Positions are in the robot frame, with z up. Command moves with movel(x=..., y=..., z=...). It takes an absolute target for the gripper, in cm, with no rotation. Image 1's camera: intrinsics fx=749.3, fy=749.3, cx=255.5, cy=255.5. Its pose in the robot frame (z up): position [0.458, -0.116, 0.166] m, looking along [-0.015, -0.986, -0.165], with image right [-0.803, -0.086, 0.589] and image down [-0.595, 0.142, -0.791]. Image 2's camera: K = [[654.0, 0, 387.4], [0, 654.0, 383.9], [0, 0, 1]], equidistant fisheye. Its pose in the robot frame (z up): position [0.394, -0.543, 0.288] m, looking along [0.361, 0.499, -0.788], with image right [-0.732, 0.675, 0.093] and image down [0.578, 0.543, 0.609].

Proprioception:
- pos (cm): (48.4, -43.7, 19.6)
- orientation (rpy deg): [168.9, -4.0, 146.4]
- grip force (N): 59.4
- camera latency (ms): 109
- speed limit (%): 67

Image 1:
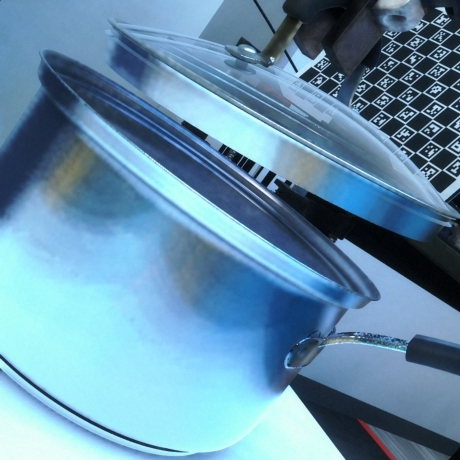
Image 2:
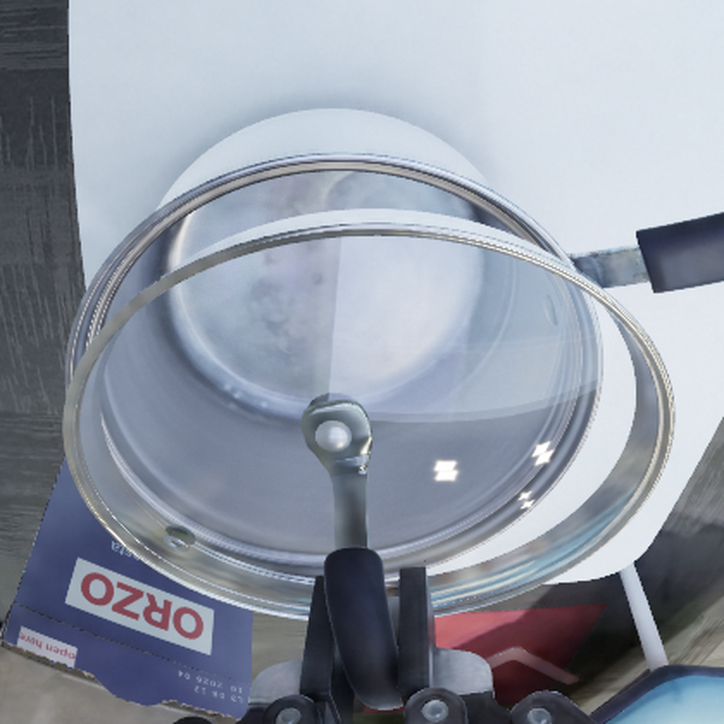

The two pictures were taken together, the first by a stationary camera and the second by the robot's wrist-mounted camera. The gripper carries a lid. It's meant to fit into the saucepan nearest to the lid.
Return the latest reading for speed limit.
67%
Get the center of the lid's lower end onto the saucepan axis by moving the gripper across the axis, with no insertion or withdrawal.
movel(x=49.6, y=-43.7, z=19.6)
